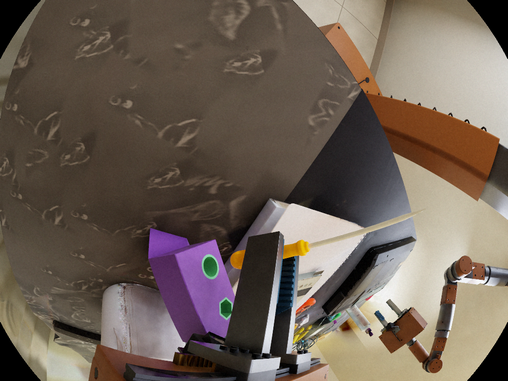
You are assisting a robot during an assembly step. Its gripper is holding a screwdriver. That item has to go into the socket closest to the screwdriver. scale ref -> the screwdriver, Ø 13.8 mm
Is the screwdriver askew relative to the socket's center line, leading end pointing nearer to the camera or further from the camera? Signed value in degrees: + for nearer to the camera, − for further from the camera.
-4

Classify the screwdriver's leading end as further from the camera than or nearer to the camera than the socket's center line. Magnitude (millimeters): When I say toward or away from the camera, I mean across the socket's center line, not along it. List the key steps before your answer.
Leading end at x=233, y=261, socket at x=210, y=266
Gap along the axis ≈ 27.0 mm
Pushed straight in, it lands at x=207, y=265
Its miss has a component of 3.2 px nearer to the camera
Scale that way ≈ 0.79 px/mm
Offset = 3.2 / 0.79 = 4.1 mm
Final answer: nearer, 4.1 mm
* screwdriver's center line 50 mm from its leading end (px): x=295, y=249
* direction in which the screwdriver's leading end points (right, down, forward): [-0.83, 0.32, 0.46]
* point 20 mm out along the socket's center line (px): x=229, y=263
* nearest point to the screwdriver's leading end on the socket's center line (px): x=236, y=262
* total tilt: 4°
